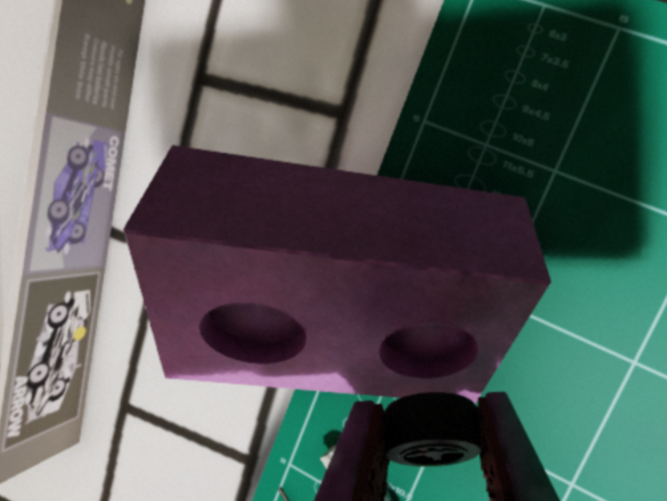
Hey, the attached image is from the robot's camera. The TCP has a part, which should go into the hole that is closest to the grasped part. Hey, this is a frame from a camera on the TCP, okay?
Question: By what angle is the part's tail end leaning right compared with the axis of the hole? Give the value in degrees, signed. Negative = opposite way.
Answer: 0.4
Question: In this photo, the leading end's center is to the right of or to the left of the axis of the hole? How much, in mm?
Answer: 0 mm
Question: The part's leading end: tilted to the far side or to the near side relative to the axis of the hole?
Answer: Near side
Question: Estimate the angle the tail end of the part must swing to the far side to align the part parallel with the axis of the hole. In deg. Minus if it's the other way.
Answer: -6.9
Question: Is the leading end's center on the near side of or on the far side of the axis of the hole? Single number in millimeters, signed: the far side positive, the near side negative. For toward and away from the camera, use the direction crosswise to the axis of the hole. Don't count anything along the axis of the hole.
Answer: 7
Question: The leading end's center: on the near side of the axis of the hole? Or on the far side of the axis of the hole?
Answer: Far side
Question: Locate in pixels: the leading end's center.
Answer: [430, 409]
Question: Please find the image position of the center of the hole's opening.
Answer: [428, 352]
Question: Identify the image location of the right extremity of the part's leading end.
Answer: [477, 406]
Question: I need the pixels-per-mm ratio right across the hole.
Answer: 3.7
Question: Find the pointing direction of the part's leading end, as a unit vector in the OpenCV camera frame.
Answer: [-0.03, -0.78, 0.63]
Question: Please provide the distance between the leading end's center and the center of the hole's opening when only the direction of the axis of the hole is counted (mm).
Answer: 13 mm
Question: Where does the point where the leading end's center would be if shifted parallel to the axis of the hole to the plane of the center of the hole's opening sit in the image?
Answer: [427, 366]
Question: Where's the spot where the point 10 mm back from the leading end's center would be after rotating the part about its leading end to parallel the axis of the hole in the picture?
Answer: [432, 448]
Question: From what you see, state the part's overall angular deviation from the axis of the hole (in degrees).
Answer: 6.9 degrees
